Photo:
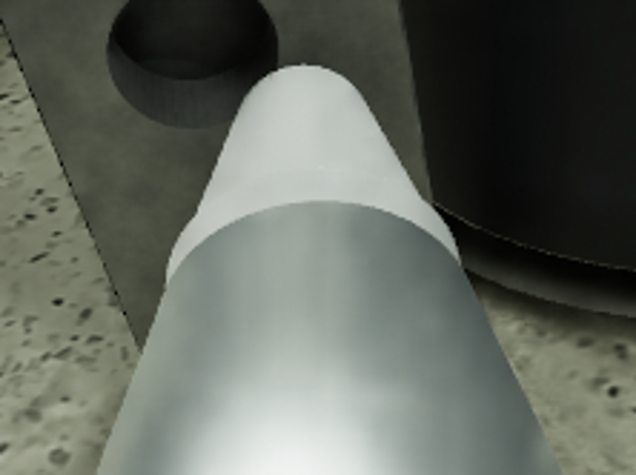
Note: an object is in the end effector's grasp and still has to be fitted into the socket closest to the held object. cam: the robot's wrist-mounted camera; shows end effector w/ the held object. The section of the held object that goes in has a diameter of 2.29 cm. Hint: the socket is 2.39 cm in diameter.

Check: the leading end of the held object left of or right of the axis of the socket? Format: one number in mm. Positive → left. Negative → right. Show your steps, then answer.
Leading end at [301, 112], socket at [193, 55]
Gap along the axis ≈ 5.8 mm
Pushed straight in, it lands at [297, 88]
Its miss has a component of 98.1 px right
Scale that way ≈ 7.08 px/mm
Offset = 98.1 / 7.08 = 13.9 mm
=> -13.9
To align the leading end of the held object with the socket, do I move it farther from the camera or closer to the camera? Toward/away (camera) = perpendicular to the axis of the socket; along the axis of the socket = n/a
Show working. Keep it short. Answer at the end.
Leading end at [301, 112], socket at [193, 55]
Gap along the axis ≈ 5.8 mm
Pushed straight in, it lands at [297, 88]
Its miss has a component of 48.7 px farther from the camera
Scale that way ≈ 6.3 px/mm
Offset = 48.7 / 6.3 = 7.7 mm
=> Closer
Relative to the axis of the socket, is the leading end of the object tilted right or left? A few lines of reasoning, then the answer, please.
Leading end at [301, 112]
50 mm back along its center line: [317, 363]
If it were straight, that would be at [347, 361]
The difference has a component of 29.7 px left
At about 8.47 px/mm, that's 29.7 / 8.47 = 3.5 mm
Its back end leans asin(3.5 / 50) = 4° that way, so its leading end points right
=> Right
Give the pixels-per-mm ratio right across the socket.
7.2
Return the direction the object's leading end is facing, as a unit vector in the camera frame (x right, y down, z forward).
[-0.03, -0.79, 0.61]
